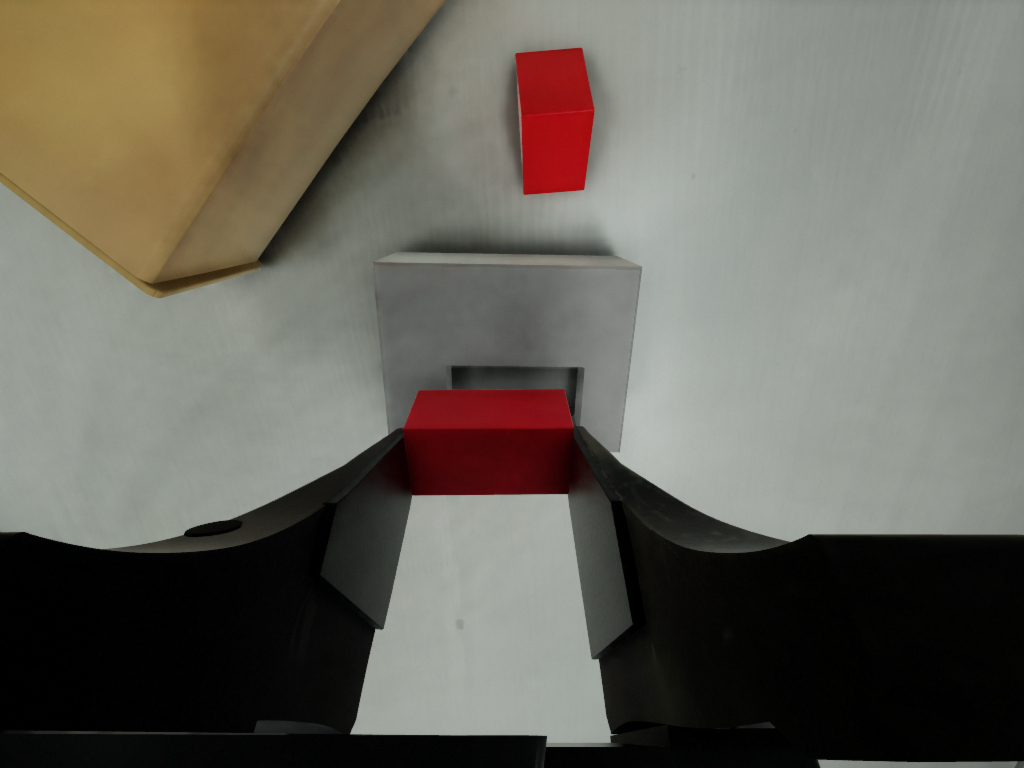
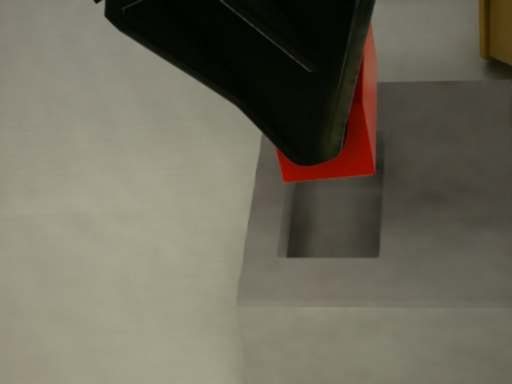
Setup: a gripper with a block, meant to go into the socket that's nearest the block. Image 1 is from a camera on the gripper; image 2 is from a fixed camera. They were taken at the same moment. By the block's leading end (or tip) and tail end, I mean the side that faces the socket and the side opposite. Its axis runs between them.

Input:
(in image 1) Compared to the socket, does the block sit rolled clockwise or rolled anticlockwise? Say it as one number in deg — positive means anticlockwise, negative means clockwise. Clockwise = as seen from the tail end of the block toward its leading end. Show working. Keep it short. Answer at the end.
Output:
Across its leading end, its midline runs from (421, 420) to (563, 419)
Matched to the socket, that would run from (421, 419) to (563, 420)
So it's rolled about 1° anticlockwise
Answer: 1
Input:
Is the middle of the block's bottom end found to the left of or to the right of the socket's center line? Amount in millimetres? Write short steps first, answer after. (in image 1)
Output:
Leading end at (492, 420), socket at (514, 399)
Gap along the axis ≈ 19.4 mm
Pushed straight in, it lands at (493, 398)
Its miss has a component of 21.0 px to the left
Scale that way ≈ 2.54 px/mm
Offset = 21.0 / 2.54 = 8.3 mm
Answer: 8.3 mm left
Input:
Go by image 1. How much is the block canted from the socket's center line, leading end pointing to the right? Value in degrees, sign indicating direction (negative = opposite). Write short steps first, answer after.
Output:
Leading end at (492, 420)
20 mm back along its center line: (490, 453)
If it were straight, that would be at (490, 448)
The difference has a component of 0.1 px to the left
At about 3.21 px/mm, that's 0.1 / 3.21 = 0.0 mm
Its tail end leans asin(0.0 / 20) = 0° that way
Answer: 0
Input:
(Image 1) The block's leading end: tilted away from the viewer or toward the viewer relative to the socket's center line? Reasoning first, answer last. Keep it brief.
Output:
If it were straight, the block would be seen about 26° from end-on
It's seen about 31° from end-on
Its tail end leans 31 - 26 = 5° away from the viewer, so its leading end points toward the viewer
Answer: Toward
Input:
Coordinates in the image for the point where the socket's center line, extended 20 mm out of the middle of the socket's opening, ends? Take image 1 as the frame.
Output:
(515, 422)
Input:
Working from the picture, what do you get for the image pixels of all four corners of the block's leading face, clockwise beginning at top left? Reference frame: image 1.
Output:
(417, 389), (564, 388), (561, 448), (424, 449)
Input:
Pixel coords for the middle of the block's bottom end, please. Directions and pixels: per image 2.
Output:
(332, 120)
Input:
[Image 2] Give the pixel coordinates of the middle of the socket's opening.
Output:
(333, 191)
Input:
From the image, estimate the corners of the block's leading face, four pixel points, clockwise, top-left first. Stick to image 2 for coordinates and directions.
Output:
(294, 71), (377, 62), (375, 175), (283, 184)
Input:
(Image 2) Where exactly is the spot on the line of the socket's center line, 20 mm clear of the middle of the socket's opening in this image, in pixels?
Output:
(328, 138)
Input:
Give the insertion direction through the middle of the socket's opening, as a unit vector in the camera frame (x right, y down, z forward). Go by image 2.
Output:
[0.11, 0.74, 0.67]
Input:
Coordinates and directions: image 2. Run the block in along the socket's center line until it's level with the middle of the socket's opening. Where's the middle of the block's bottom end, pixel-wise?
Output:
(337, 172)
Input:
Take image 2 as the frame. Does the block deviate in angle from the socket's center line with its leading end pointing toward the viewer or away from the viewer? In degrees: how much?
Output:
1 degree toward
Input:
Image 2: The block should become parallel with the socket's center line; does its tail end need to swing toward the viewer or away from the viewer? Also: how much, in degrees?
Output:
1 degree toward
